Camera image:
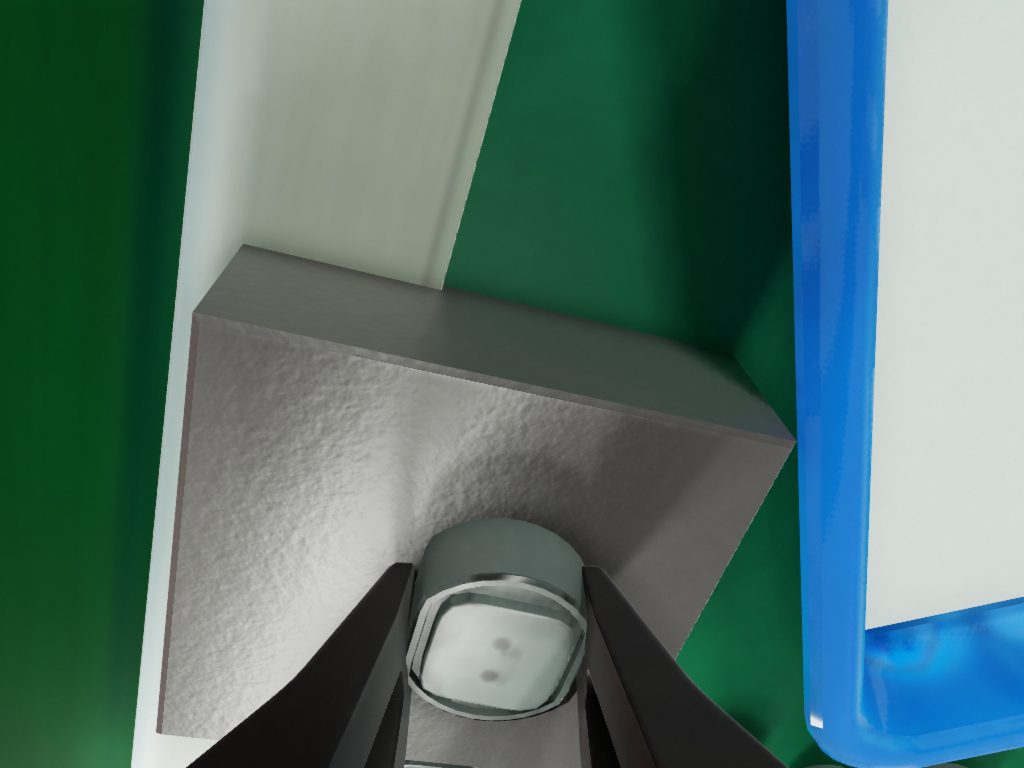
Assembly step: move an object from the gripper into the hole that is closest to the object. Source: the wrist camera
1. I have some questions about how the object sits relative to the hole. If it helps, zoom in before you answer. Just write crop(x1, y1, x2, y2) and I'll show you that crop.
crop(160, 148, 780, 768)
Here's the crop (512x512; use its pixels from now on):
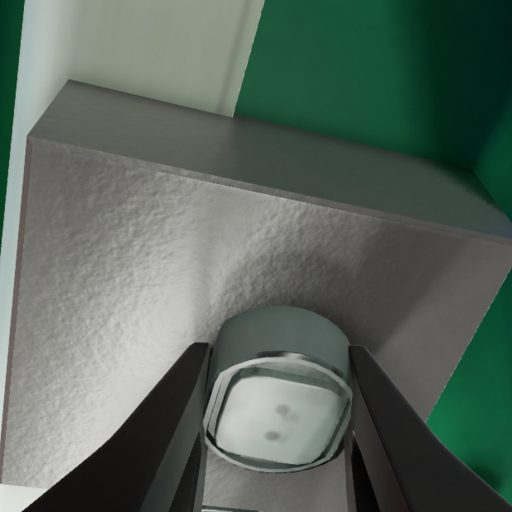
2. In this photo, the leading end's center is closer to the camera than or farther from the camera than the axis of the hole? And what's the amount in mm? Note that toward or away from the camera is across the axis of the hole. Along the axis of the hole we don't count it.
Closer, 16.3 mm
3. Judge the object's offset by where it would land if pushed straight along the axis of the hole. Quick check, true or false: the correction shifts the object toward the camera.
False
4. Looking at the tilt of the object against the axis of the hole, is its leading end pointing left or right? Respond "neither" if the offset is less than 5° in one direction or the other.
neither
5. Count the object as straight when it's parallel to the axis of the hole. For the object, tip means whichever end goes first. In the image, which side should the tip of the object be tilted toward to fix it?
Left
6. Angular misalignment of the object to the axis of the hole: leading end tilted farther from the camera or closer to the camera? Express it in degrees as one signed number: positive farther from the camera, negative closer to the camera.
1
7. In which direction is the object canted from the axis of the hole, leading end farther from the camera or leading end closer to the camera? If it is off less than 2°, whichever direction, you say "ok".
ok
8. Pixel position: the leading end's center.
x=277, y=362
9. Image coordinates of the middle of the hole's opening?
x=284, y=419
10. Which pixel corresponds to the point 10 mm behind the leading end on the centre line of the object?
x=277, y=404
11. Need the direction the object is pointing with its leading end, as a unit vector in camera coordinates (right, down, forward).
[-0.01, -0.48, 0.88]
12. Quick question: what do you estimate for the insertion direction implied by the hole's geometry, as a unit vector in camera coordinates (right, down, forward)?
[-0.08, -0.49, 0.87]
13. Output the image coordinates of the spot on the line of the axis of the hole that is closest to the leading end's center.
x=284, y=422
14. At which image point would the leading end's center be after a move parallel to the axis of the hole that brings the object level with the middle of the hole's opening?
x=277, y=359
